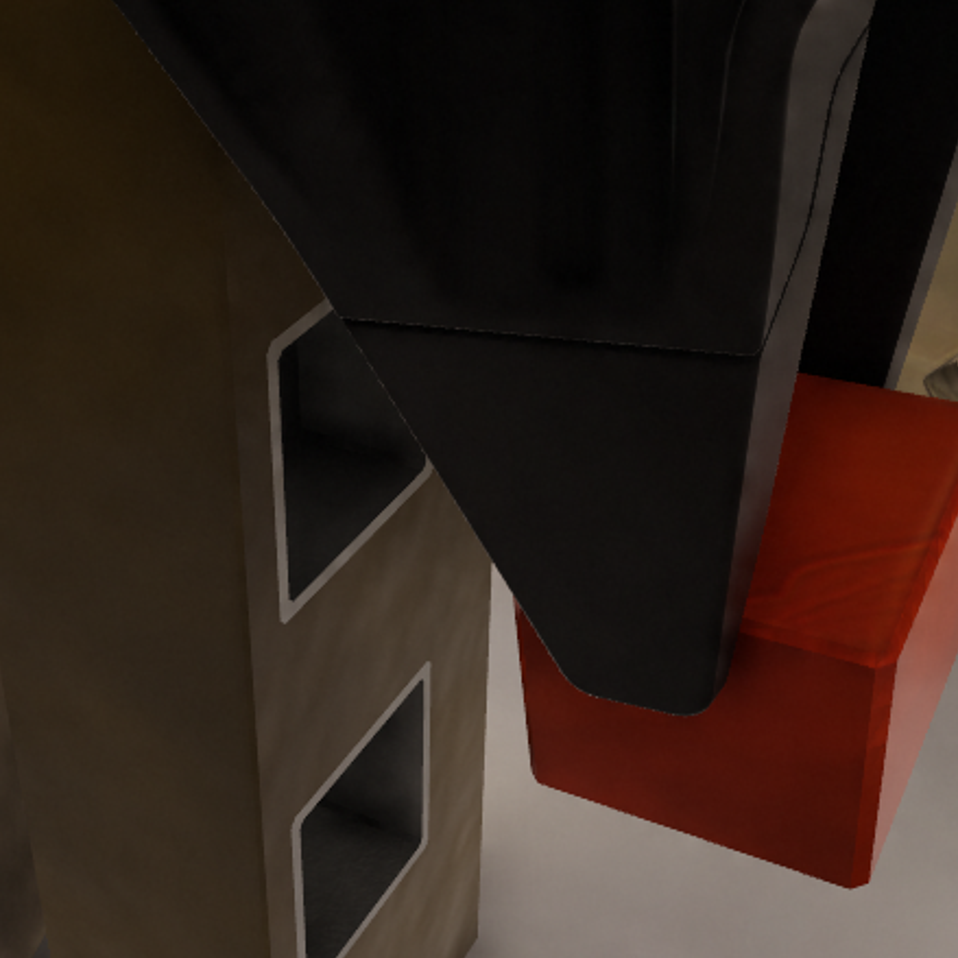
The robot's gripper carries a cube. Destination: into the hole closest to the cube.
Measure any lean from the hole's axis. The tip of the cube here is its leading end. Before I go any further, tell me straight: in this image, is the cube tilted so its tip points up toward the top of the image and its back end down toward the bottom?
No

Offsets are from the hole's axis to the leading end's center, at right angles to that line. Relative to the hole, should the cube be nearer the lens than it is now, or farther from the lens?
Farther

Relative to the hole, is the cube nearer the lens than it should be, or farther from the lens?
Nearer

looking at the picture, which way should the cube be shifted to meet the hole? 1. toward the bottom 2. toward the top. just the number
2

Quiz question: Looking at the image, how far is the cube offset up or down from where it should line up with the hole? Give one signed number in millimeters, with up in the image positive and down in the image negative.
-8.0 mm

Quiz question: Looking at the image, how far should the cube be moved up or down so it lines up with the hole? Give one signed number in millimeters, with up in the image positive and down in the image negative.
+8.0 mm
